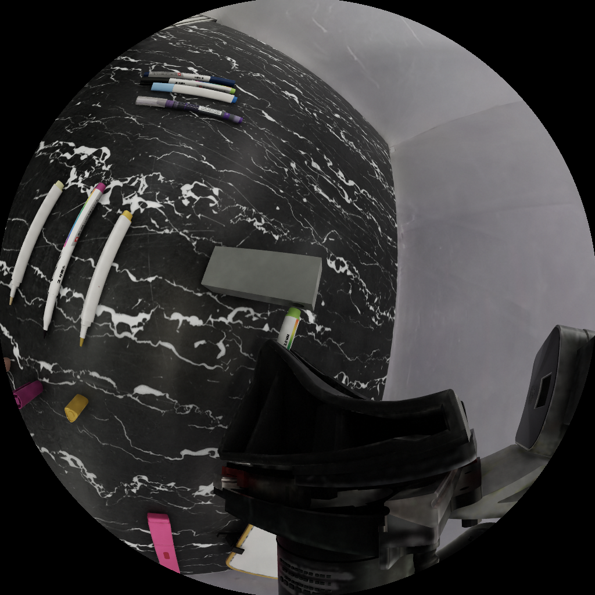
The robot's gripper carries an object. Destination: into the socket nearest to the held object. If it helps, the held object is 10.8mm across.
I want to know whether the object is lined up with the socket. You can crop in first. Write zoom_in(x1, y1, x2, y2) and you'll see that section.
zoom_in(250, 270, 350, 370)
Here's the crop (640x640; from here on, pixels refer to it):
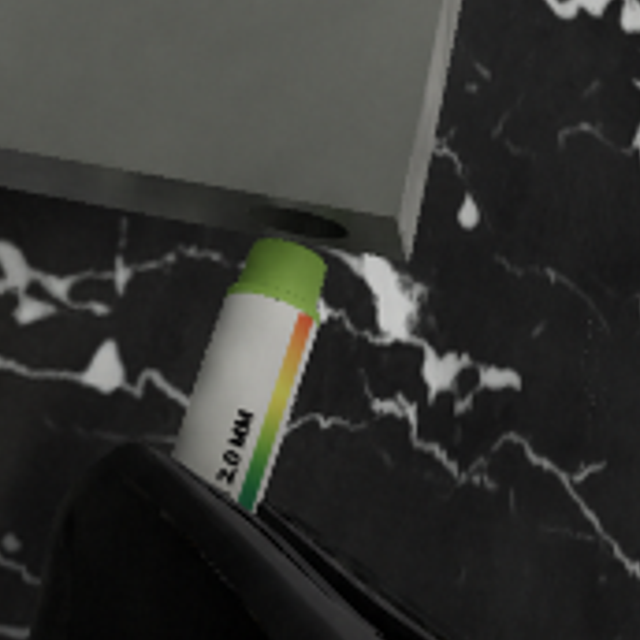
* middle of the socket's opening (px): (297, 222)
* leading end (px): (290, 255)
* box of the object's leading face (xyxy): [253, 236, 327, 273]
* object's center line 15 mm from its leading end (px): (250, 375)
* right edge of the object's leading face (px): (327, 267)
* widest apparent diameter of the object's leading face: 78 px
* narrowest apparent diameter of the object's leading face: 29 px
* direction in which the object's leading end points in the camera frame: [0.29, -0.86, 0.43]
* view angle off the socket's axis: 77°
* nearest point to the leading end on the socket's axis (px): (291, 250)
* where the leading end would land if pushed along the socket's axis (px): (296, 228)
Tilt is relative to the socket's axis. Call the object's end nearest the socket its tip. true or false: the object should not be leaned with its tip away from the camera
true
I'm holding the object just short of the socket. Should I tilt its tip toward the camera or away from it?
Toward the camera.
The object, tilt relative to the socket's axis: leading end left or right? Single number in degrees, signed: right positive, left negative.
5
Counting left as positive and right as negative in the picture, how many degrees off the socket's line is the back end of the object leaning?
5°
